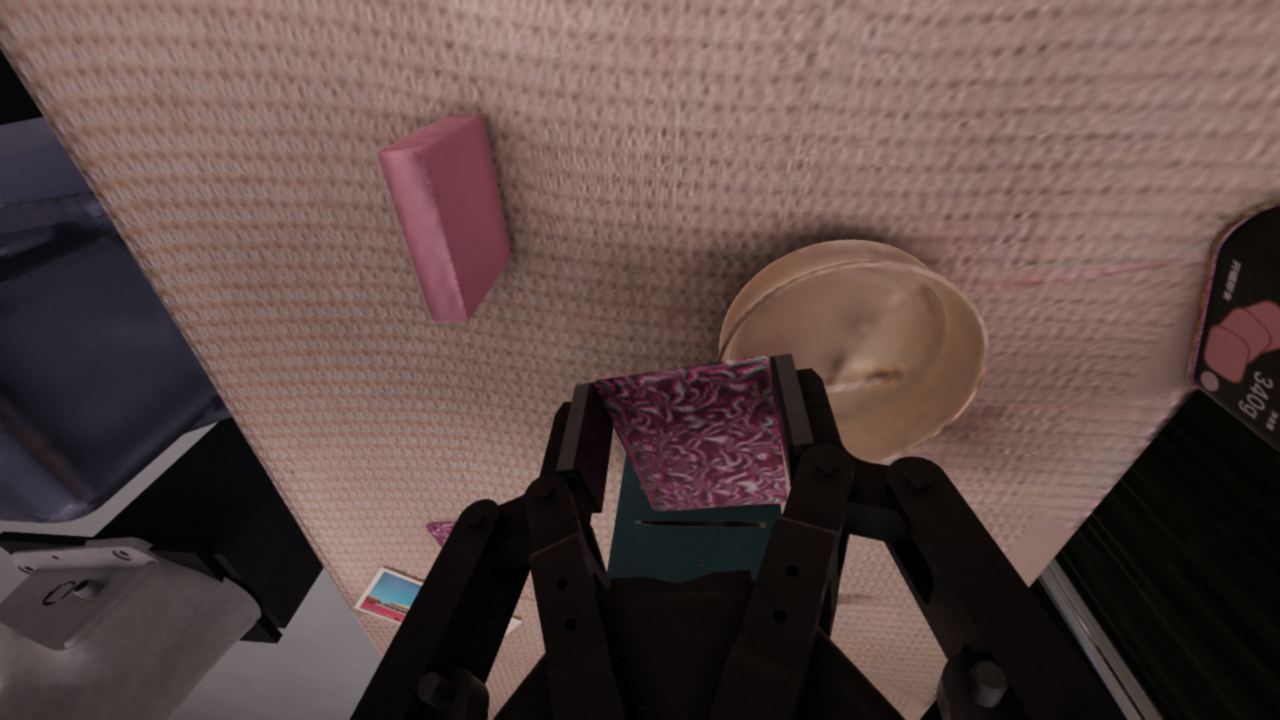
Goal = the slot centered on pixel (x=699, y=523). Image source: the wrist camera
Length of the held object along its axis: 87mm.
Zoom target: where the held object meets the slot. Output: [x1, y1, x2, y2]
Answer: [490, 250, 960, 720]
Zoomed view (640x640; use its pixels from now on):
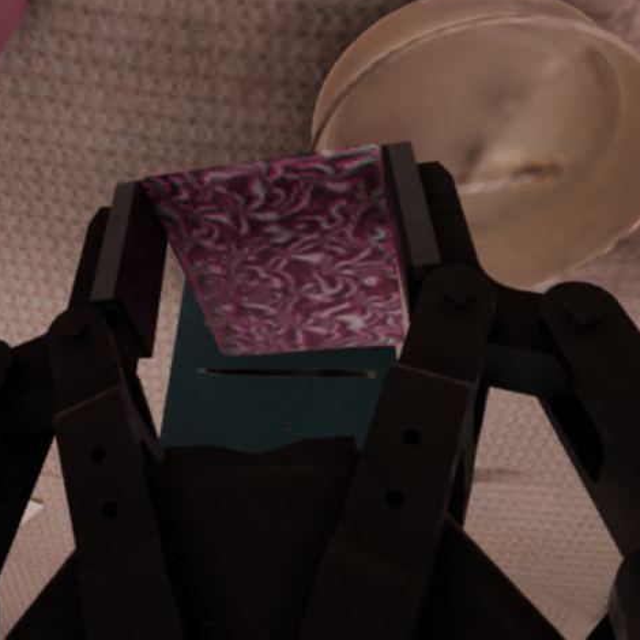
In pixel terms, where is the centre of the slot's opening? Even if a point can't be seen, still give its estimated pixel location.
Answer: [285, 371]
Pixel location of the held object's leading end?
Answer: [311, 350]
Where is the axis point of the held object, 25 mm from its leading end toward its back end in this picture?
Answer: [299, 307]
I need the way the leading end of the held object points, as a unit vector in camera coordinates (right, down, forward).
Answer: [0.25, 0.69, 0.68]
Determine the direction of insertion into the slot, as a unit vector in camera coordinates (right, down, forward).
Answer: [0.10, 0.81, 0.58]
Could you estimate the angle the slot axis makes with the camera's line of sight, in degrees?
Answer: 36
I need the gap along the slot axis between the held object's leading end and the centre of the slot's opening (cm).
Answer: 3.90
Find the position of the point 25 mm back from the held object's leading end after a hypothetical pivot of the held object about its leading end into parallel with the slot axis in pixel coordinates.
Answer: [310, 295]
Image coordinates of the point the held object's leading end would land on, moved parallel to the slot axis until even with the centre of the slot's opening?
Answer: [312, 422]
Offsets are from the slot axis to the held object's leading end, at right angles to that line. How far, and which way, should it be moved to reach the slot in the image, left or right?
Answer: 9.2 mm left
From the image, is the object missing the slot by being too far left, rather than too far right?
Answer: No
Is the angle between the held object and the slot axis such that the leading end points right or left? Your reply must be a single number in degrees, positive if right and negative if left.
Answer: 8
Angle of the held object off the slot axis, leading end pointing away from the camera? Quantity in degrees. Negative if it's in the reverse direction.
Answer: 9
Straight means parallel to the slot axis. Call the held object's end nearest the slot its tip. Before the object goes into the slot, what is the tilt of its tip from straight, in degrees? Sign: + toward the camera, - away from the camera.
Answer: -9°
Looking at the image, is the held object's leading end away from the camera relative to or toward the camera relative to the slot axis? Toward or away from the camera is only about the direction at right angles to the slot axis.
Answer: Toward
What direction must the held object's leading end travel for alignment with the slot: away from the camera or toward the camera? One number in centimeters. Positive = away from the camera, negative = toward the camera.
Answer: 2.05
